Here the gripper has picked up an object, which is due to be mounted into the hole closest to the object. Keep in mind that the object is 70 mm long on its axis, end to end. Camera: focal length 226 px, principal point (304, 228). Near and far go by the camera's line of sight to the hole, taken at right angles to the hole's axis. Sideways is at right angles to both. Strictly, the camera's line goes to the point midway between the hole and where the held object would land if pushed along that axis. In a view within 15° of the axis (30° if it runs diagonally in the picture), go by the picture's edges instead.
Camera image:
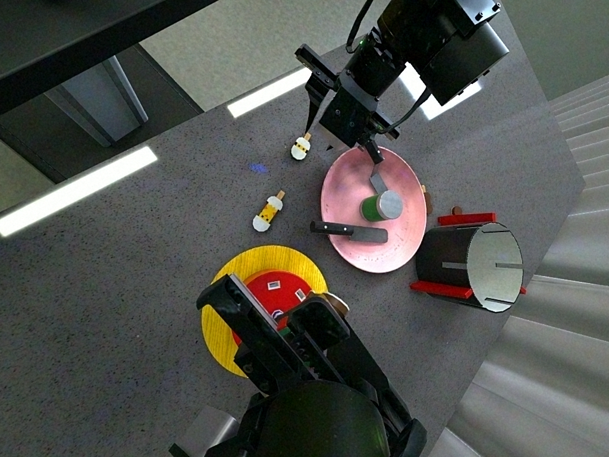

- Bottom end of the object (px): (307, 299)
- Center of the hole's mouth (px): (300, 295)
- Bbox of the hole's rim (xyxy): [296, 289, 305, 300]
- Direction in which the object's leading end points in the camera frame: [-0.39, 0.19, 0.90]
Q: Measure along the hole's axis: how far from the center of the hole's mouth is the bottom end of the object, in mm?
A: Can't tell exactly from this far: about 10 to 40 mm. A closer look would help.
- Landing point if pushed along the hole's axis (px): (300, 294)
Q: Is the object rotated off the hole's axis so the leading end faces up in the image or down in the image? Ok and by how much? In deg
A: 7 degrees down
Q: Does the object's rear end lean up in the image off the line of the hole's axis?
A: Yes
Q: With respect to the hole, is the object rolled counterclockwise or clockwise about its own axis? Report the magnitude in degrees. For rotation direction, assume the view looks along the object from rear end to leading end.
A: Can't tell exactly from this view: probably between 9 degrees clockwise and 25 degrees counterclockwise. I'd look again from closer, or from another side.
